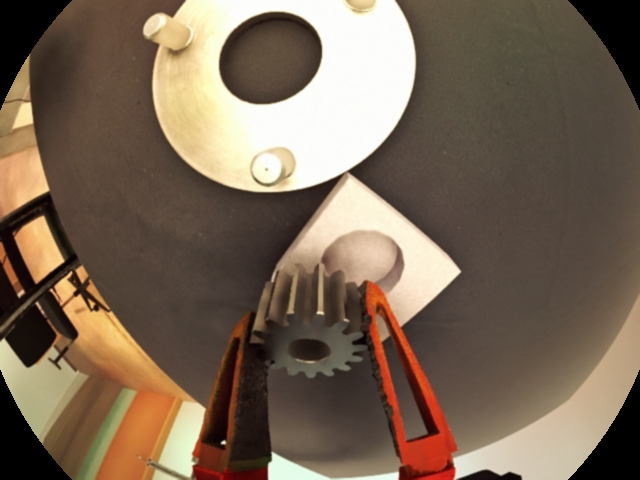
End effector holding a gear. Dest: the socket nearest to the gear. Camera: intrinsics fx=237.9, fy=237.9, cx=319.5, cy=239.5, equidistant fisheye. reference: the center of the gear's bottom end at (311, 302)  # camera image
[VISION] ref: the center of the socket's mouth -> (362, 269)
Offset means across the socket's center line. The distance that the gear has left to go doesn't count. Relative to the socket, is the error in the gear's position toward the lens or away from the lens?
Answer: Away from the lens
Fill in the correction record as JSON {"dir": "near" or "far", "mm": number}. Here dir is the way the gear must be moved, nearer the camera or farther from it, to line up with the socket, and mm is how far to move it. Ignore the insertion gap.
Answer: {"dir": "near", "mm": 1.6}
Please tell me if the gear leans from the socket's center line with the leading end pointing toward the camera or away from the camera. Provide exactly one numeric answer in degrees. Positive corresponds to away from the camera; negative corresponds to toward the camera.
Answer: -4.5
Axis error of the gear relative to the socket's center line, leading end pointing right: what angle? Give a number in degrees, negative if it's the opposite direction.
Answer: -1.6
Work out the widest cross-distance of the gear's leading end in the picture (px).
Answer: 98 px
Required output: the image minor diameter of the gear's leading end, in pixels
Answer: 70 px
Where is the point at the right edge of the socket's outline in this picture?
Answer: (404, 266)
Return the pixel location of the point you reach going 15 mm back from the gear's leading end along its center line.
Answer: (309, 329)
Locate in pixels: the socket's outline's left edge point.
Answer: (319, 271)
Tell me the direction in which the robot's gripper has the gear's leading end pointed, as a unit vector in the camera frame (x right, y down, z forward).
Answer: [0.01, -0.49, 0.87]
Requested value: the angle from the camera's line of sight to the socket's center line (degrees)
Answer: 33.1°
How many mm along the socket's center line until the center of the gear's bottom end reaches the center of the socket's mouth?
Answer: 22.0 mm
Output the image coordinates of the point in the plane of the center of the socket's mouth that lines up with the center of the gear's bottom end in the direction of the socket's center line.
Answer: (314, 274)
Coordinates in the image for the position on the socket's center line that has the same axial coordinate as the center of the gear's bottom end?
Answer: (368, 297)
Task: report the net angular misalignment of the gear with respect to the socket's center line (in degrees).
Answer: 4.8°
